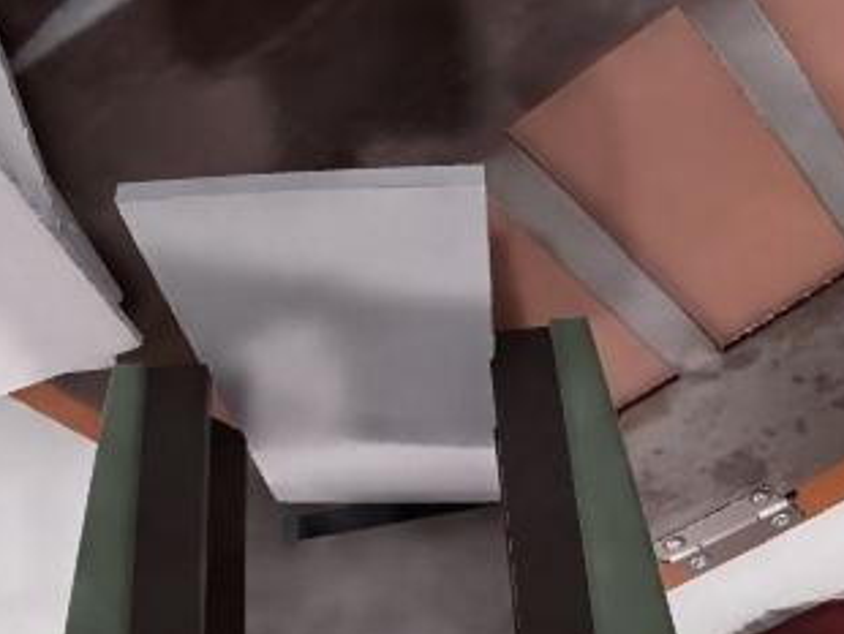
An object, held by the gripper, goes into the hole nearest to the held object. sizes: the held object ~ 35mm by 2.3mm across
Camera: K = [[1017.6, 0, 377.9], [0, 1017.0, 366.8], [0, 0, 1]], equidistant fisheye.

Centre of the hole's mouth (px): (410, 507)
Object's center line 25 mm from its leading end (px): (365, 424)
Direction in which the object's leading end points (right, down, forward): [0.12, 0.49, 0.86]
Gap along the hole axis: 5 mm
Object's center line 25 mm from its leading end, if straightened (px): (346, 394)
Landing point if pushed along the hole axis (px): (394, 512)

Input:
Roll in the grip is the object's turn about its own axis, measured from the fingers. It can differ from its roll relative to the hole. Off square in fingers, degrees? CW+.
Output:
+6°

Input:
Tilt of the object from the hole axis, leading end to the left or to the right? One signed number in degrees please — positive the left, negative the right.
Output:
2

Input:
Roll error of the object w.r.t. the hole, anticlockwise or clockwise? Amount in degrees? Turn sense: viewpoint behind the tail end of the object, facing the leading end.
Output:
9° clockwise

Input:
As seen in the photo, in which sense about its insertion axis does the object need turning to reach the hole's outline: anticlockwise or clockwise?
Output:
anticlockwise

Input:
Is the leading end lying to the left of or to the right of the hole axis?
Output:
Left

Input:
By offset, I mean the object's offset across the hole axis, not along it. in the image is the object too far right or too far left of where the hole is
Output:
too far left

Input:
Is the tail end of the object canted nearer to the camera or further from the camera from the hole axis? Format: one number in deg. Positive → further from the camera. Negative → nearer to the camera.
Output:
-13

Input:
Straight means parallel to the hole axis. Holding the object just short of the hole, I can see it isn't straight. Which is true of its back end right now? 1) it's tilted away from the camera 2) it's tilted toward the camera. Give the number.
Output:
2
